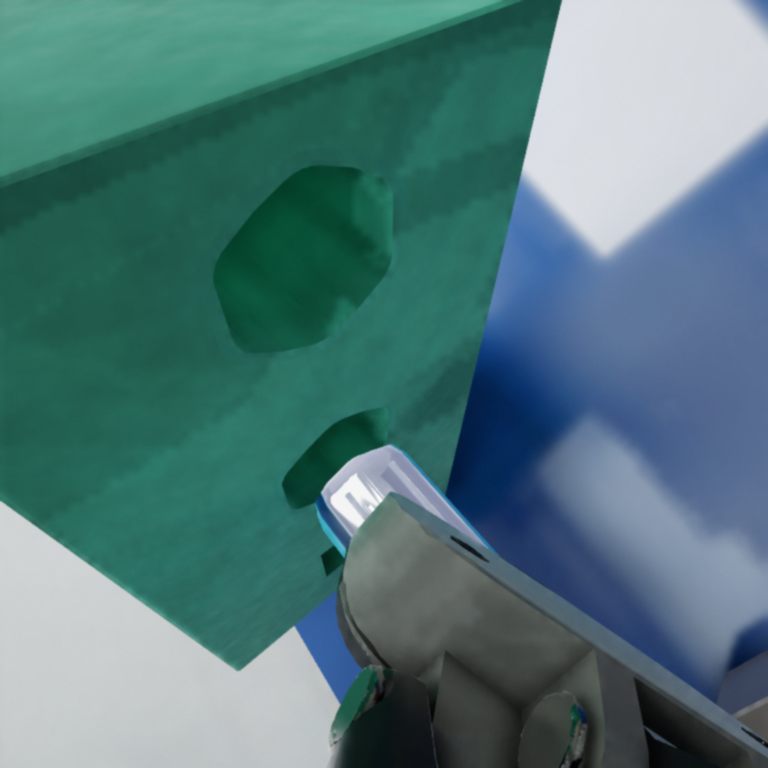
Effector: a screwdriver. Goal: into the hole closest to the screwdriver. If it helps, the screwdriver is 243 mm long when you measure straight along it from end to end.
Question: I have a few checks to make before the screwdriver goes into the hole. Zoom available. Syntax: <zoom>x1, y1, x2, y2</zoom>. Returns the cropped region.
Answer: <zoom>210, 350, 430, 570</zoom>
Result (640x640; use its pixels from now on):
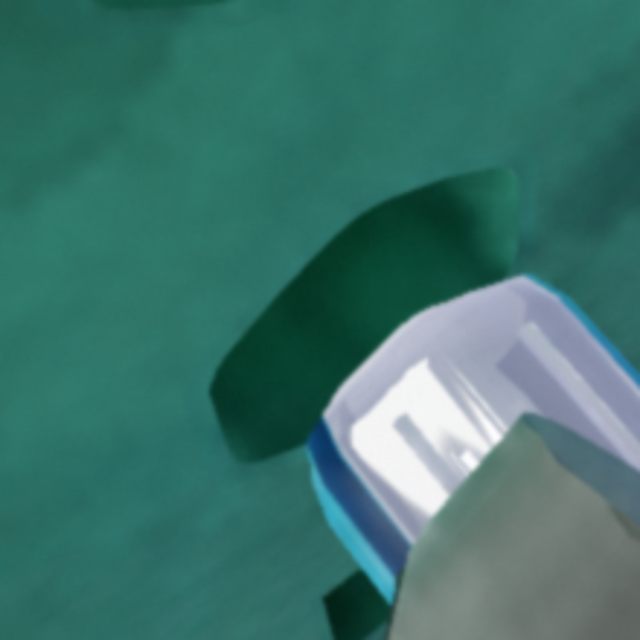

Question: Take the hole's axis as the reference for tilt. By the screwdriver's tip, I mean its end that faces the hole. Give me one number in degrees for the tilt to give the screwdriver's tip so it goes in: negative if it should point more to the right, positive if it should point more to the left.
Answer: +2°

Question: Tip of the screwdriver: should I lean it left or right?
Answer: Left.

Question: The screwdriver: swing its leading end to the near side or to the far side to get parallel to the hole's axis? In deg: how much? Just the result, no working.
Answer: 3 deg to the far side

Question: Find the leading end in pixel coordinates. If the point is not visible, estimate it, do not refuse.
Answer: (408, 360)

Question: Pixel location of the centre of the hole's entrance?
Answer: (376, 317)

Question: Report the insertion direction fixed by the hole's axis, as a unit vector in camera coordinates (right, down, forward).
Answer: [-0.64, -0.62, 0.45]

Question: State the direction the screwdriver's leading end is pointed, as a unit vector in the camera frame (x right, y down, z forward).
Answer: [-0.63, -0.67, 0.40]

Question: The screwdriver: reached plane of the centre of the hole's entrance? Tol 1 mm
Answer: no

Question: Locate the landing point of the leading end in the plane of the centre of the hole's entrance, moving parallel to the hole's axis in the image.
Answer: (371, 318)

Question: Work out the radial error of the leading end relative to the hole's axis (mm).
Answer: 0.5
